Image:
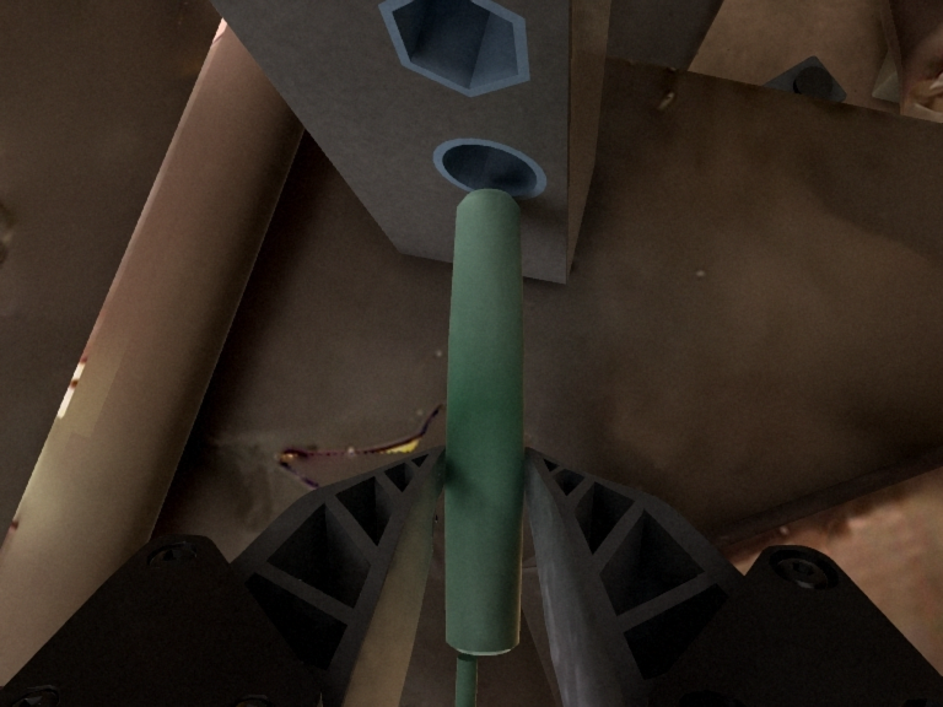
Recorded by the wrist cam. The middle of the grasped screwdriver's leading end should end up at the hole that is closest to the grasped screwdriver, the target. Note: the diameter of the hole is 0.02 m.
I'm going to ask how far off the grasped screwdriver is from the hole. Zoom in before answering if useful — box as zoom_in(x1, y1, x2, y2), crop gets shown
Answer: zoom_in(290, 50, 700, 460)
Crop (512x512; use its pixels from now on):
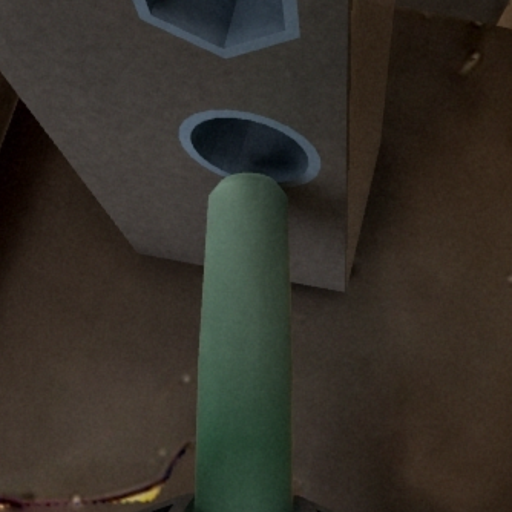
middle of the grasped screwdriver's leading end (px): [248, 181]
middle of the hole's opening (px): [249, 152]
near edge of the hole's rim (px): [256, 121]
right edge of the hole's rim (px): [307, 168]
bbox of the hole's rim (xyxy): [190, 117, 308, 182]
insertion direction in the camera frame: [0.24, -0.96, 0.16]
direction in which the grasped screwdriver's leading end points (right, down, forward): [0.02, -0.98, 0.18]

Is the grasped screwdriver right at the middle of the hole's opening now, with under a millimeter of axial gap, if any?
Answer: yes
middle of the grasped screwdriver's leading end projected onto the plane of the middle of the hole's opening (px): [249, 176]

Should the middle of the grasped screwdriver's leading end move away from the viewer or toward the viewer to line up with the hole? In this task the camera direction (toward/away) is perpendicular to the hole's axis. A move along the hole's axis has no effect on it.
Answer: toward

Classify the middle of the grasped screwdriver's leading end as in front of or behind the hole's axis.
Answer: behind

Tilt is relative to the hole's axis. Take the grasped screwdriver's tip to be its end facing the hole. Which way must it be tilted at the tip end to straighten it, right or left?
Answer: right

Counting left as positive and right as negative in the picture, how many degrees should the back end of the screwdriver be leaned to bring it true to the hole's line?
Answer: 13°

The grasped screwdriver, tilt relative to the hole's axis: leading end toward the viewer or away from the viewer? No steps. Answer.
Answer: away

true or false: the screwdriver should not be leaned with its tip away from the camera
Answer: true
